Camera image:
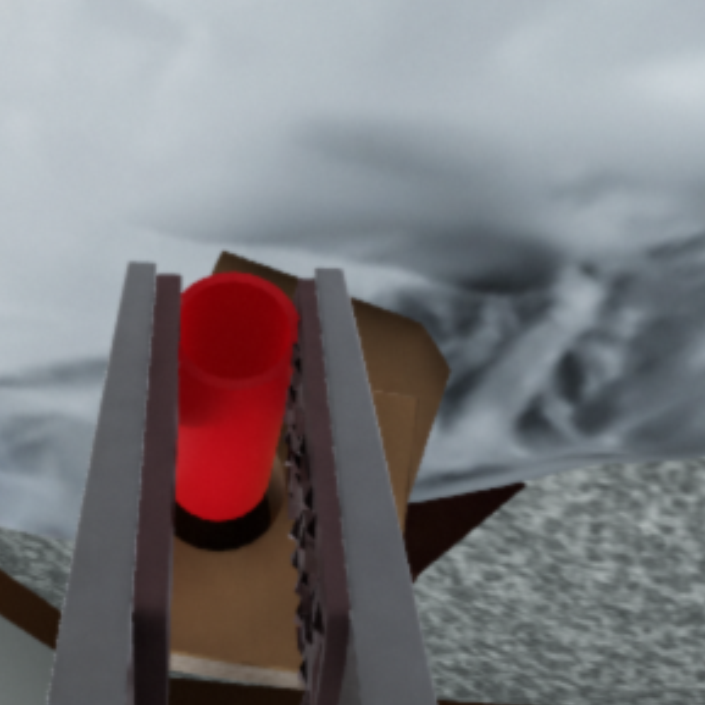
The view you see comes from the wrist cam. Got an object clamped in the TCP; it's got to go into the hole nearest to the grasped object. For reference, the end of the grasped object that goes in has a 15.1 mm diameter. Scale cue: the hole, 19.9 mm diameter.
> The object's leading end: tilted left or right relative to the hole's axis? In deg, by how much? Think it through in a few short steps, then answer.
Leading end at x=217, y=474
30 mm back along its center line: x=228, y=383
If it were straight, that would be at x=228, y=424
The difference has a component of 0.1 px left
At about 8.11 px/mm, that's 0.1 / 8.11 = 0.0 mm
Its rear end leans asin(0.0 / 30) = 0° that way
Answer: 0 degrees
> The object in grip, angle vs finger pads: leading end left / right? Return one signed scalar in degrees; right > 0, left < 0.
-1
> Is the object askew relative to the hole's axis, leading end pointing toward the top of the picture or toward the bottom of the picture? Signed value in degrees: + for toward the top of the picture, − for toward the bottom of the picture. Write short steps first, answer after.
Leading end at x=217, y=474
30 mm back along its center line: x=228, y=383
If it were straight, that would be at x=228, y=424
The difference has a component of 41.8 px toward the top of the picture
At about 7.83 px/mm, that's 41.8 / 7.83 = 5.3 mm
Its rear end leans asin(5.3 / 30) = 10° that way, so its leading end points toward the bottom of the picture
Answer: -10
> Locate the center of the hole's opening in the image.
x=218, y=484
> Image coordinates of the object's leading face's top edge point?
x=218, y=428
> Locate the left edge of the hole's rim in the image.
x=150, y=483
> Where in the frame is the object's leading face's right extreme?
x=269, y=475
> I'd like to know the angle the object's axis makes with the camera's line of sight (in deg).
22
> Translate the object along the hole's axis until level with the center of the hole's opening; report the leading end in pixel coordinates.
x=217, y=479
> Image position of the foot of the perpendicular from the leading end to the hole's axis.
x=218, y=480
